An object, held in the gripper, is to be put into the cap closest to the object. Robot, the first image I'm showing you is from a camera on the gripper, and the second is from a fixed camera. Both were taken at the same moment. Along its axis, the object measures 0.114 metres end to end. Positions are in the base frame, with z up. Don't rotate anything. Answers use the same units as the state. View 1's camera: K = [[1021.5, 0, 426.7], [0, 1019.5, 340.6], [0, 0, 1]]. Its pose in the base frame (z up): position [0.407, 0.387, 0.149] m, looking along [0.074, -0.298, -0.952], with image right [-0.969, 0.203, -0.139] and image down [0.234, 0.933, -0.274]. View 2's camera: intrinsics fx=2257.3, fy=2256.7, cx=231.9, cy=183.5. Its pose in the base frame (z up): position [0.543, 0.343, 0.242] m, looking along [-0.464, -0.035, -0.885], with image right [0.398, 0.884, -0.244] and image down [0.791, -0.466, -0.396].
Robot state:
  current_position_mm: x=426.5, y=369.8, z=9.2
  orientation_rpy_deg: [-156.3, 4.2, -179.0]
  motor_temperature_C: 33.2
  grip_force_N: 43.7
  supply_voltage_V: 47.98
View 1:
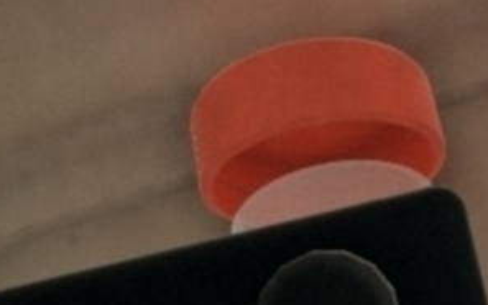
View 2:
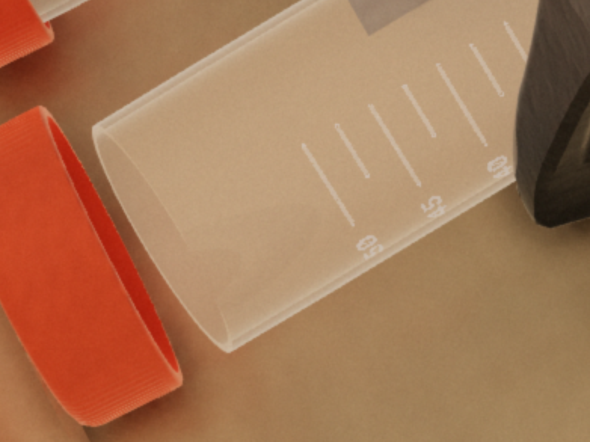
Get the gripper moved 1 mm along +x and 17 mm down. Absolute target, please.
x=427.5, y=369.8, z=-7.8
